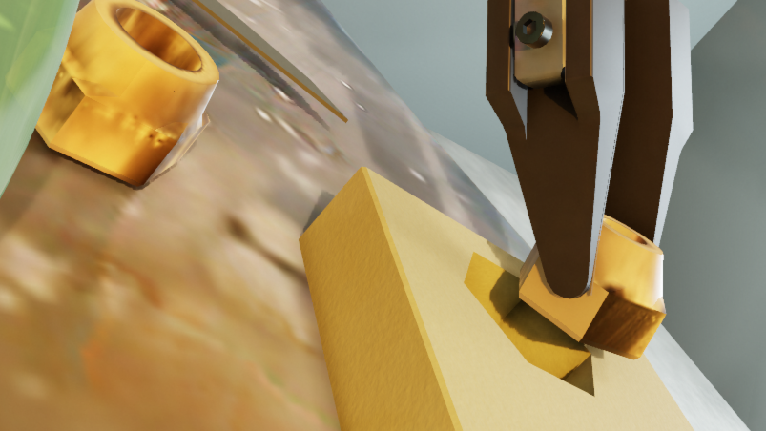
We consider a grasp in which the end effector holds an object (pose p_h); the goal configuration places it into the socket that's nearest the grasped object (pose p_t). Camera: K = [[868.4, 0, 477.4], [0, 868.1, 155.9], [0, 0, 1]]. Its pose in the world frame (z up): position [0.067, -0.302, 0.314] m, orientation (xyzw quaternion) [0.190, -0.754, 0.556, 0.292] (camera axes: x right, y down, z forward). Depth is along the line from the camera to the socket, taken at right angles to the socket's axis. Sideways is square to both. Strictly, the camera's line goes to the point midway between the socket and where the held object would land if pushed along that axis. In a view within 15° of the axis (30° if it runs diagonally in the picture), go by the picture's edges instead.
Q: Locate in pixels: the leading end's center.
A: (574, 316)
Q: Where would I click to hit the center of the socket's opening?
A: (531, 320)
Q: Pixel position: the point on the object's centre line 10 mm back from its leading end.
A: (601, 270)
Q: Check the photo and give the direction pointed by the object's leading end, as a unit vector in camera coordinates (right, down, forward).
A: [-0.47, 0.87, 0.15]
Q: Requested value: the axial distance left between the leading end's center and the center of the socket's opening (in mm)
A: 3.4
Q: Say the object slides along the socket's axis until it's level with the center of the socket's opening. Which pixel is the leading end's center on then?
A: (562, 329)
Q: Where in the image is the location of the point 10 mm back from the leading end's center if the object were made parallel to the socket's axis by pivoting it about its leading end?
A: (612, 278)
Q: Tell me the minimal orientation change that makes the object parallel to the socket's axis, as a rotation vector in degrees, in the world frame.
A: [-6, -12, 0]
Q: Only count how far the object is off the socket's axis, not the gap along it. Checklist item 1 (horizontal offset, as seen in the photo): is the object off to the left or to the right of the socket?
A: Right
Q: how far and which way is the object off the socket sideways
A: 5.0 mm right
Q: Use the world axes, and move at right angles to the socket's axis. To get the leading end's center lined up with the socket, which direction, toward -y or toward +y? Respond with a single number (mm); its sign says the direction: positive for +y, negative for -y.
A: 6.4
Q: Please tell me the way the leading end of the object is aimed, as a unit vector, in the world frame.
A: [-0.21, 0.11, -0.97]
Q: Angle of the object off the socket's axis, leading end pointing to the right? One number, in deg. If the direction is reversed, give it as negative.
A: 13
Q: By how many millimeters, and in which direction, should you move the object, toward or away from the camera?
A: 9.3 mm toward the camera
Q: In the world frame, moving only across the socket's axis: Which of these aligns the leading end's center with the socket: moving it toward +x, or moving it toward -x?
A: +x
